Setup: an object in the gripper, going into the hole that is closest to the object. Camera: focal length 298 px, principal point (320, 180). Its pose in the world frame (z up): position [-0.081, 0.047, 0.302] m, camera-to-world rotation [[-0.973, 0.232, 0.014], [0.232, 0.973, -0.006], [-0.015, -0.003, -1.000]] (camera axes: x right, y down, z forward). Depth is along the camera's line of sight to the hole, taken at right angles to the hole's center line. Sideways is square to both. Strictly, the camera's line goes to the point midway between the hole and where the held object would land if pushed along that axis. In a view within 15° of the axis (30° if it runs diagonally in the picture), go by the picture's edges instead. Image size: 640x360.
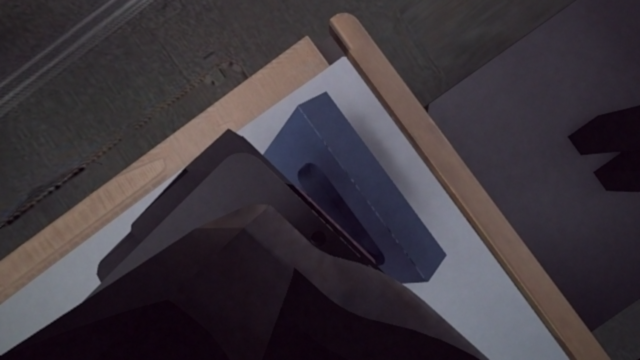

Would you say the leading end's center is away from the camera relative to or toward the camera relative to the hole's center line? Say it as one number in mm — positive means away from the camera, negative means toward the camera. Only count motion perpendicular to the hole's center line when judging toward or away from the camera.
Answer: 0.0

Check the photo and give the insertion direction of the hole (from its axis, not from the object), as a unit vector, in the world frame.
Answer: [-0.76, -0.32, -0.56]

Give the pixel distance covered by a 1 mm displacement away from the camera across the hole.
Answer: 0.8

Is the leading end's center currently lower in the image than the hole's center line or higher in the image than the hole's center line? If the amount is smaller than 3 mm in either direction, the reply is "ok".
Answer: ok

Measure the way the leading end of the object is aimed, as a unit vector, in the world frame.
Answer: [-0.72, -0.51, -0.47]

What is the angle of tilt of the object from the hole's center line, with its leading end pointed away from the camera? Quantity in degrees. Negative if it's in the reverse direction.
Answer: -7

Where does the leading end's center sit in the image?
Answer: (330, 224)

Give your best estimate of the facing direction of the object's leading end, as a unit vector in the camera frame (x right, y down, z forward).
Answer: [0.59, -0.66, 0.46]

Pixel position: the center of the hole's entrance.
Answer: (339, 216)

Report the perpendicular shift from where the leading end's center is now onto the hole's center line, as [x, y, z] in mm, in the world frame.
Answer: [0.1, -0.3, -0.1]

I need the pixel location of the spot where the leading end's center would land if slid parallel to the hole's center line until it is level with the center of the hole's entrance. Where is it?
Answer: (339, 216)

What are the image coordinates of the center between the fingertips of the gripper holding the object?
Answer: (295, 265)

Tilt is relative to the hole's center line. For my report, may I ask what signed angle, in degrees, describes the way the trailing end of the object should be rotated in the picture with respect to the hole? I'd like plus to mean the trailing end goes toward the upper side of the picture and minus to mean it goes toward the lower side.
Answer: +10°

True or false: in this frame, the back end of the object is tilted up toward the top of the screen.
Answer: False
